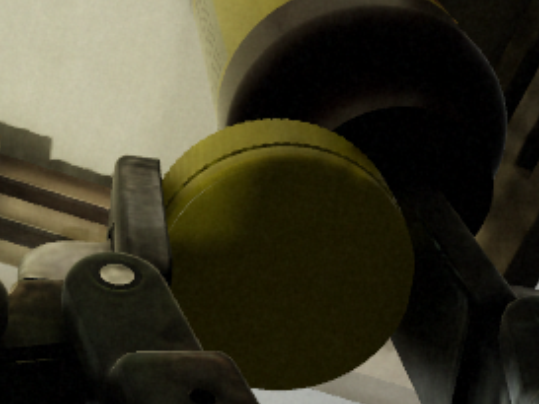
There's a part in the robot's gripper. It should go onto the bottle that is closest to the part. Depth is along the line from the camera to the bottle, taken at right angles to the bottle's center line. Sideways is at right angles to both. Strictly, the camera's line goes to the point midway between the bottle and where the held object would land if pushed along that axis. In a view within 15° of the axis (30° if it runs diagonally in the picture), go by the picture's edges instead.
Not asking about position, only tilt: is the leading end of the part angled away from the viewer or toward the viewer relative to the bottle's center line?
away
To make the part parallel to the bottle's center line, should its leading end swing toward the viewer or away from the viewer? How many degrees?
toward, 4°
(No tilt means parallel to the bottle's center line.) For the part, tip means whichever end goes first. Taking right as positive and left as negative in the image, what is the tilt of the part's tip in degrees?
-2°
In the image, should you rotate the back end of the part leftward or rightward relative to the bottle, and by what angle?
Leftward, 2°
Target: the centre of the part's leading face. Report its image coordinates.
(269, 234)
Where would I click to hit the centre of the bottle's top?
(393, 195)
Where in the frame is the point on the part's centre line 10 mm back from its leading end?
(278, 264)
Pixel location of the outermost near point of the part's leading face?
(226, 126)
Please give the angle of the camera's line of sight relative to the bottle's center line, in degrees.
32°
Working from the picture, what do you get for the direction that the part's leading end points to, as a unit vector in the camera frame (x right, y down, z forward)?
[0.02, -0.28, 0.96]
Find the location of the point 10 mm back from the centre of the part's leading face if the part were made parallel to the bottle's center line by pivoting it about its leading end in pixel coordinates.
(278, 269)
